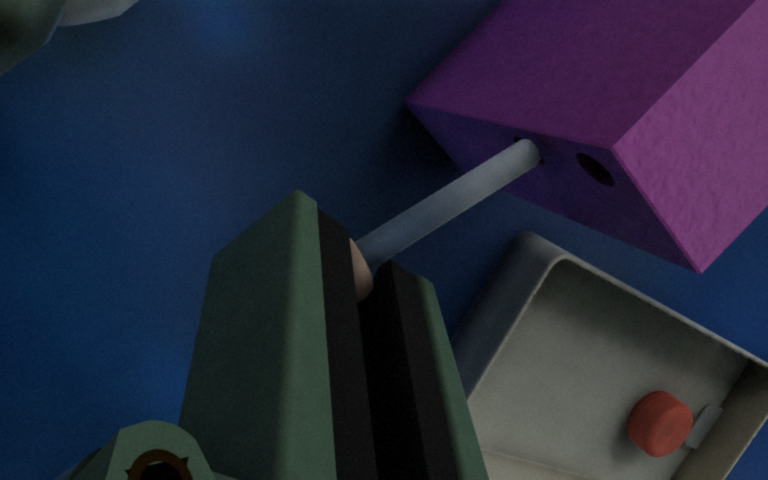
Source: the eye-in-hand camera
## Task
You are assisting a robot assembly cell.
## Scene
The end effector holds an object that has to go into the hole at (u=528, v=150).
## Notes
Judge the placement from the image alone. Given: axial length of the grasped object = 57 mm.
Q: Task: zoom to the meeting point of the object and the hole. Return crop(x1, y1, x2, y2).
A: crop(390, 40, 630, 280)
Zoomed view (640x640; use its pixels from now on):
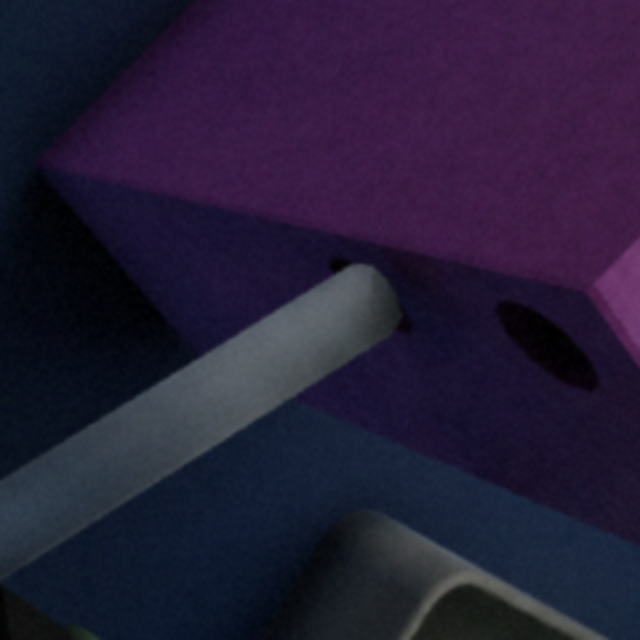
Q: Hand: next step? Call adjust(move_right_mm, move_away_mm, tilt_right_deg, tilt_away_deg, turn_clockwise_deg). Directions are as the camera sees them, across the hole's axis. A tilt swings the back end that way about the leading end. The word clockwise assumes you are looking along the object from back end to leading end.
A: adjust(-0.5, 9.1, 14, 9, 0)
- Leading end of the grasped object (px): (381, 293)
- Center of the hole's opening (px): (370, 295)
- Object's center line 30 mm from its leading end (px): (44, 495)
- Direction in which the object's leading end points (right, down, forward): [0.85, -0.51, 0.17]
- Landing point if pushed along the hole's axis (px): (398, 276)
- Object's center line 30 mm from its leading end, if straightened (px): (100, 579)
